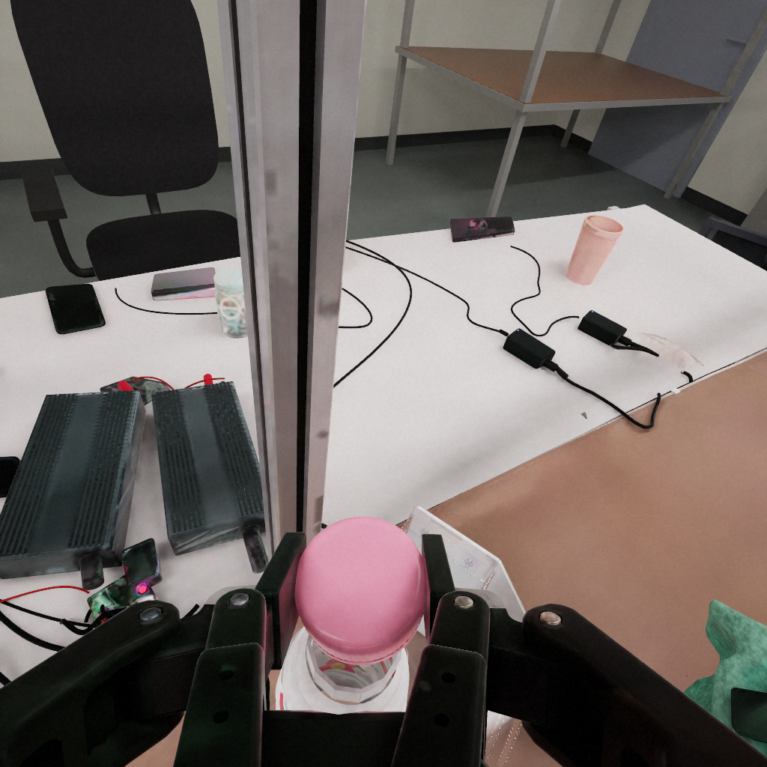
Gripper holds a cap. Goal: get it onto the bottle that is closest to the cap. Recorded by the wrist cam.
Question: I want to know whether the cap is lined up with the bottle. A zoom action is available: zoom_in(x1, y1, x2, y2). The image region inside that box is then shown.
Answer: zoom_in(210, 497, 480, 767)
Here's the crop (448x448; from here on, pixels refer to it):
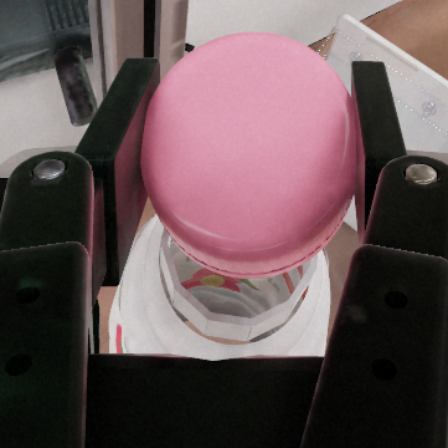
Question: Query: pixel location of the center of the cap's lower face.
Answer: [253, 159]
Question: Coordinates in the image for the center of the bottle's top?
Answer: [242, 233]
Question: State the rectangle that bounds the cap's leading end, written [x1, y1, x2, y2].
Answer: [150, 59, 357, 278]
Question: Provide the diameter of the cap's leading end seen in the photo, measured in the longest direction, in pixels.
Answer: 221 px
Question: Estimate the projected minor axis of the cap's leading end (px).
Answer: 206 px
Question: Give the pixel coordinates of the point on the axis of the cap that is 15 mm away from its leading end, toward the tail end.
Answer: [249, 134]
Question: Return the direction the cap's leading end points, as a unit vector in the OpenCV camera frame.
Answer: [0.01, 0.64, 0.77]
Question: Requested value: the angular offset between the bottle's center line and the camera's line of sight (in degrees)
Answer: 17.3°
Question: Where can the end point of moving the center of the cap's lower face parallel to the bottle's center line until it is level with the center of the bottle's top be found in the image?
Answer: [241, 211]
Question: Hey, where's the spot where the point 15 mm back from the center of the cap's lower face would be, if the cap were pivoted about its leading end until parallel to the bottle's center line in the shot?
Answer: [261, 126]
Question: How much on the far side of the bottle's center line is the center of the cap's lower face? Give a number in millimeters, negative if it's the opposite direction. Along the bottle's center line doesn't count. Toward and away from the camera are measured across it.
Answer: 4.1
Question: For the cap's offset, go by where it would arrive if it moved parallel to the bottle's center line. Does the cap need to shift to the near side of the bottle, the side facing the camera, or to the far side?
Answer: near
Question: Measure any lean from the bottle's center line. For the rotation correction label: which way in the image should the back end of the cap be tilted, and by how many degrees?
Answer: Right, 6.6°
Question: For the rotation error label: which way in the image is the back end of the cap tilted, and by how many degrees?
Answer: Left, 6.6°
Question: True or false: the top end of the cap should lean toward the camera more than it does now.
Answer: False
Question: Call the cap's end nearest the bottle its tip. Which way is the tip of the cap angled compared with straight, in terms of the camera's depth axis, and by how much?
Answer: Away from the camera, 6.9°
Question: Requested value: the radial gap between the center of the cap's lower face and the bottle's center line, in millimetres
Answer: 4.3 mm
